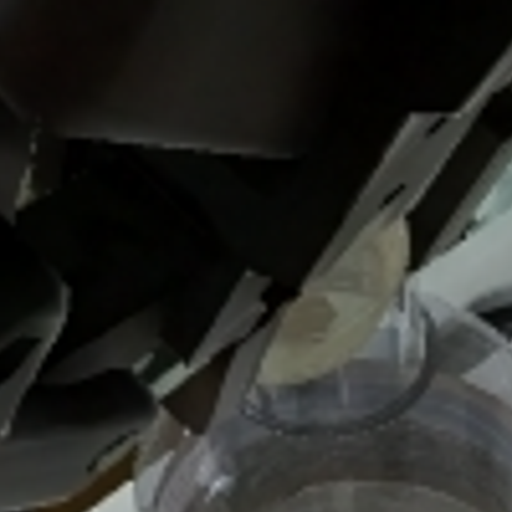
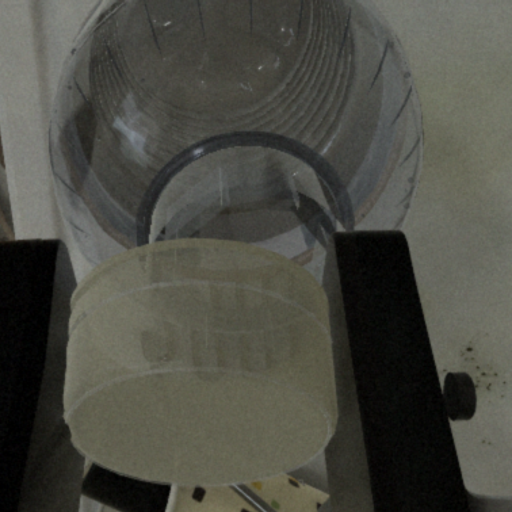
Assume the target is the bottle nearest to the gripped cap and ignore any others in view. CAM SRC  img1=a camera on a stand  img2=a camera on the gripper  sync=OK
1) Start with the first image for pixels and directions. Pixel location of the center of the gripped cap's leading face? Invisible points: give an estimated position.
(270, 278)

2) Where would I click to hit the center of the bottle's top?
(316, 298)

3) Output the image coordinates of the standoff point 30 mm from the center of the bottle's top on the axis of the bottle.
(291, 132)

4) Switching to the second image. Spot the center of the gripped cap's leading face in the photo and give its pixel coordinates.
(198, 323)

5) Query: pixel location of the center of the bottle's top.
(249, 279)

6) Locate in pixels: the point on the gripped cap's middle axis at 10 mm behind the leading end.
(198, 407)

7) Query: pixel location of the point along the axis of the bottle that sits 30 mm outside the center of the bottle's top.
(274, 456)

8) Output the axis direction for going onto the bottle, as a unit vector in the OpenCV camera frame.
[0.03, -0.54, 0.84]

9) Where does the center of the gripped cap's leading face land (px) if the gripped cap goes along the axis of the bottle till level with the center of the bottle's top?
(198, 280)

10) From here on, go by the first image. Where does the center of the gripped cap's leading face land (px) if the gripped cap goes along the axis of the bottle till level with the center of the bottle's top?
(279, 325)

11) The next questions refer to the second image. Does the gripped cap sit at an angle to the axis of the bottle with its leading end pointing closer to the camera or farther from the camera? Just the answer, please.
closer

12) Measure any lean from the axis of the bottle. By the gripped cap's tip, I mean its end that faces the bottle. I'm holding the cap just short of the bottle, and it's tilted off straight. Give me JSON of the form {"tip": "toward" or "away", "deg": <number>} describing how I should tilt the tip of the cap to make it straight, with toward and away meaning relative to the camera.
{"tip": "away", "deg": 23}

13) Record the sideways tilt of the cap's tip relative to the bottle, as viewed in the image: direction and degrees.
Right, 3°

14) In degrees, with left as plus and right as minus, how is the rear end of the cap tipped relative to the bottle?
+3°
